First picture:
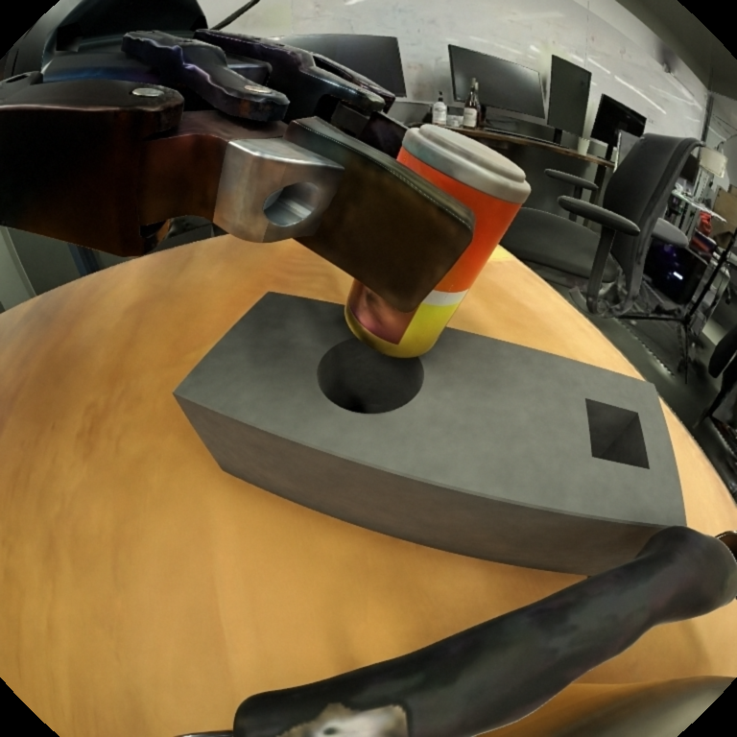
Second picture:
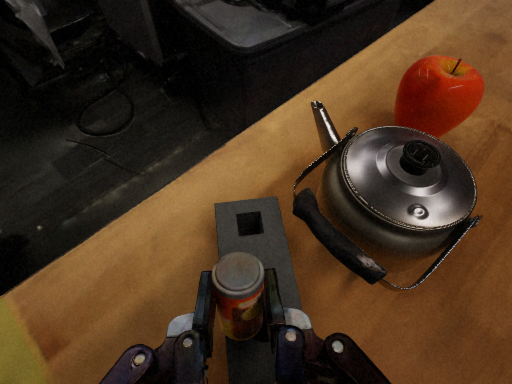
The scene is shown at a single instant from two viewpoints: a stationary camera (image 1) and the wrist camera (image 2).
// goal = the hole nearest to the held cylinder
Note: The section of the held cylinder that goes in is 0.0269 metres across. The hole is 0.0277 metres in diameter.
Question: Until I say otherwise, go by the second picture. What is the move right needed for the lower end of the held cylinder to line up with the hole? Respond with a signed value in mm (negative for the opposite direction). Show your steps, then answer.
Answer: Lower end at (241, 319), hole at (264, 318)
Gap along the axis ≈ 5.5 mm
Pushed straight in, it lands at (241, 320)
Its miss has a component of 22.9 px left
Scale that way ≈ 1.56 px/mm
Offset = 22.9 / 1.56 = 14.7 mm
Answer: +14.7
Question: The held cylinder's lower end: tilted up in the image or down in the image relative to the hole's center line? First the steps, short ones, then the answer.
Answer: Lower end at (241, 319)
50 mm back along its center line: (238, 270)
If it were straight, that would be at (239, 300)
The difference has a component of 31.1 px up in the image
At about 2.04 px/mm, that's 31.1 / 2.04 = 15.2 mm
Its top leans asin(15.2 / 50) = 18° that way, so its lower end points down in the image
Answer: Down
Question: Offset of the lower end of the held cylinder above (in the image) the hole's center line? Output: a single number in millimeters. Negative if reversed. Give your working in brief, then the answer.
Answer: Lower end at (241, 319), hole at (264, 318)
Gap along the axis ≈ 5.5 mm
Pushed straight in, it lands at (241, 320)
Its miss has a component of 2.3 px down in the image
Scale that way ≈ 1.68 px/mm
Offset = 2.3 / 1.68 = 1.4 mm
Answer: -1.4
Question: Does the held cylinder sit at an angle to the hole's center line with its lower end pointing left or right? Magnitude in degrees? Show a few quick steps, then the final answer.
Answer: Lower end at (241, 319)
50 mm back along its center line: (238, 270)
If it were straight, that would be at (239, 300)
The difference has a component of 2.2 px left
At about 2.02 px/mm, that's 2.2 / 2.02 = 1.1 mm
Its top leans asin(1.1 / 50) = 1° that way, so its lower end points right
Answer: 1° right
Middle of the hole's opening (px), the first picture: (370, 370)
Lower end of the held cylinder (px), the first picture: (390, 321)
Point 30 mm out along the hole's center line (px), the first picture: (372, 263)
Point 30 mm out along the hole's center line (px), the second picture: (266, 308)
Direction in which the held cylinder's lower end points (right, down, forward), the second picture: [0.00, 0.78, 0.63]
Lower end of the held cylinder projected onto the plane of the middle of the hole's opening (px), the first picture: (390, 336)
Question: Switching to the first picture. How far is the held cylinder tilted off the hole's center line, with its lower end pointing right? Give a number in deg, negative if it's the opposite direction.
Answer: -17
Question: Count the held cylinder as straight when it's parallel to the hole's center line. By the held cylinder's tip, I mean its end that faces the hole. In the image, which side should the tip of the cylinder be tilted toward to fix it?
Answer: Right
